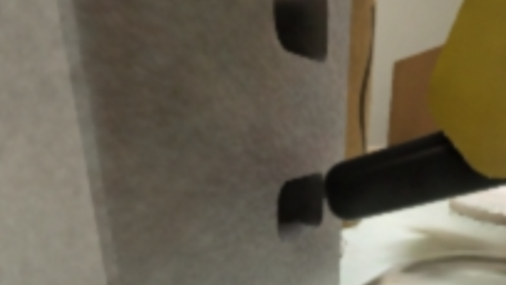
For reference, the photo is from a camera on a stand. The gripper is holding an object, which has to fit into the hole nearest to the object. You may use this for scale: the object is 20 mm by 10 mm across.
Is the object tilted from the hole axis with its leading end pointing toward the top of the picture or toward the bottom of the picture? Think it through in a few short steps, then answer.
Leading end at [336, 192]
20 mm back along its center line: [455, 159]
If it were straight, that would be at [456, 199]
The difference has a component of 39.8 px toward the top of the picture
At about 6.53 px/mm, that's 39.8 / 6.53 = 6.1 mm
Its rear end leans asin(6.1 / 20) = 18° that way, so its leading end points toward the bottom of the picture
So: Down
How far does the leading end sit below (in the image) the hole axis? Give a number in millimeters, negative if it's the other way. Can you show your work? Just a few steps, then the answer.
Leading end at [336, 192], hole at [303, 206]
Gap along the axis ≈ 5.4 mm
Pushed straight in, it lands at [309, 191]
Its miss has a component of 16.0 px toward the top of the picture
Scale that way ≈ 5.46 px/mm
Offset = 16.0 / 5.46 = 2.9 mm
So: -2.9
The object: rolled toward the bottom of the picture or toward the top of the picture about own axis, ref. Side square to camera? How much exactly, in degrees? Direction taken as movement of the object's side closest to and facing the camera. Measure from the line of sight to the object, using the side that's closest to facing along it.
Down, 4°
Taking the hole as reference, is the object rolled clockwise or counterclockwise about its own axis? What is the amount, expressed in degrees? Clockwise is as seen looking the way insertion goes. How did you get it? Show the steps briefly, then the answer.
Across its leading end, its midline runs from [329, 166] to [343, 217]
Matched to the hole, that would run from [329, 166] to [343, 217]
So it's rolled about 0°
So: 0°
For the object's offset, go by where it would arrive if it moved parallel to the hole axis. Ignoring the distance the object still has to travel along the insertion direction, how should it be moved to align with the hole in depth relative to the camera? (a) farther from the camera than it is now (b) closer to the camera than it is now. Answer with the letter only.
b
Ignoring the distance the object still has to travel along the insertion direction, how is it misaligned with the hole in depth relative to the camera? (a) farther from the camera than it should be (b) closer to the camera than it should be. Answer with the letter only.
a
